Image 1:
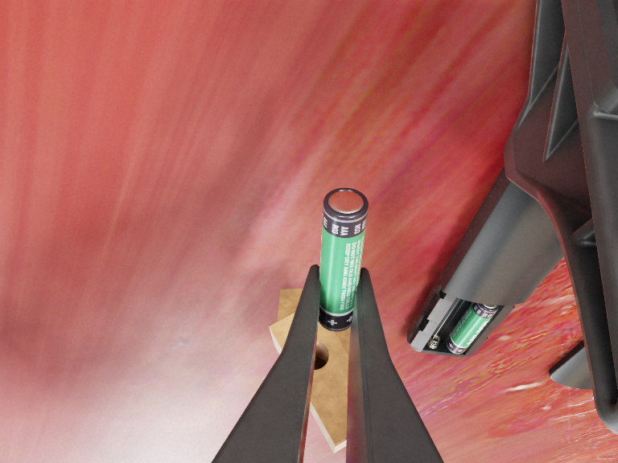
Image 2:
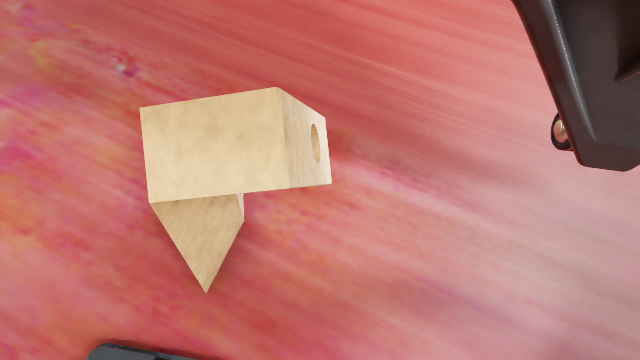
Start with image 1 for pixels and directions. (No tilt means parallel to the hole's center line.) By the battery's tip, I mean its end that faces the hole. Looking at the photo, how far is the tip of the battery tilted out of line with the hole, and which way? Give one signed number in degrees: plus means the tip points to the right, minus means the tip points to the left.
-2°
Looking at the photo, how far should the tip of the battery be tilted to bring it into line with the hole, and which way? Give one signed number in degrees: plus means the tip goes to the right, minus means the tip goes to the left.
2°
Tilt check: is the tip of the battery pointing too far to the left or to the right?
left
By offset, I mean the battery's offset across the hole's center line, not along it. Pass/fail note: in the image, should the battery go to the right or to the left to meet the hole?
To the left
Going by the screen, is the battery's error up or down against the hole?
The error is down on the screen.
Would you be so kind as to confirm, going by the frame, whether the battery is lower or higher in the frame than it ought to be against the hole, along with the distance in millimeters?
Lower, 3.9 mm
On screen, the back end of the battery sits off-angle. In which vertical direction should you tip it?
Down
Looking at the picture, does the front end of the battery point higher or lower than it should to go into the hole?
lower
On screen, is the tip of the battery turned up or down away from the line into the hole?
down
